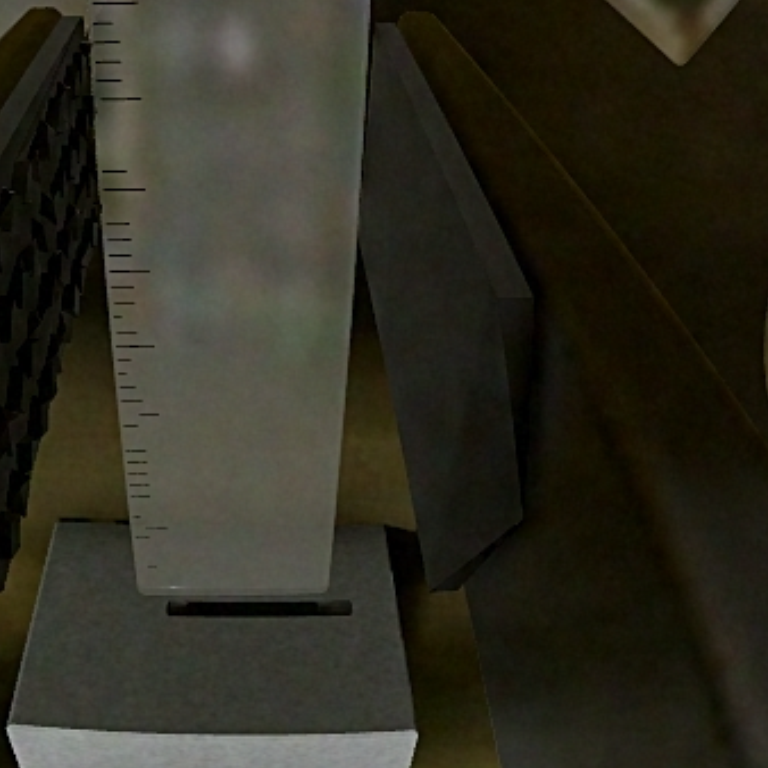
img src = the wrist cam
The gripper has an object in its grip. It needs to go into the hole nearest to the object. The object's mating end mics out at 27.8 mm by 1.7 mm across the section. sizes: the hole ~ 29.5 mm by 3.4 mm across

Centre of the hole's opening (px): (259,609)
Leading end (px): (232,594)
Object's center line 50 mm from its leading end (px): (229,306)
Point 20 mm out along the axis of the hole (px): (260,519)
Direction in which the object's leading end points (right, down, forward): [0.00, 0.89, 0.46]
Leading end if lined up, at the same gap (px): (260,567)
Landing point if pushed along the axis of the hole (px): (232,635)
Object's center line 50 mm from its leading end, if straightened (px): (227,299)
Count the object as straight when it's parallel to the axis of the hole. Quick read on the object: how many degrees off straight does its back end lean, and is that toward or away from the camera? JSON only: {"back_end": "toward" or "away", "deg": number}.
{"back_end": "toward", "deg": 1.9}
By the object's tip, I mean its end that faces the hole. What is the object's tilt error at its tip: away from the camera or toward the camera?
The tip is off by 1.9° away from the camera.
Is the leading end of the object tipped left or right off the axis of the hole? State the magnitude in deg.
Left, 0.3°
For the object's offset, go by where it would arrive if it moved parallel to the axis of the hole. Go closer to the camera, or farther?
Farther.
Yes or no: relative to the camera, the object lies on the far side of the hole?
No
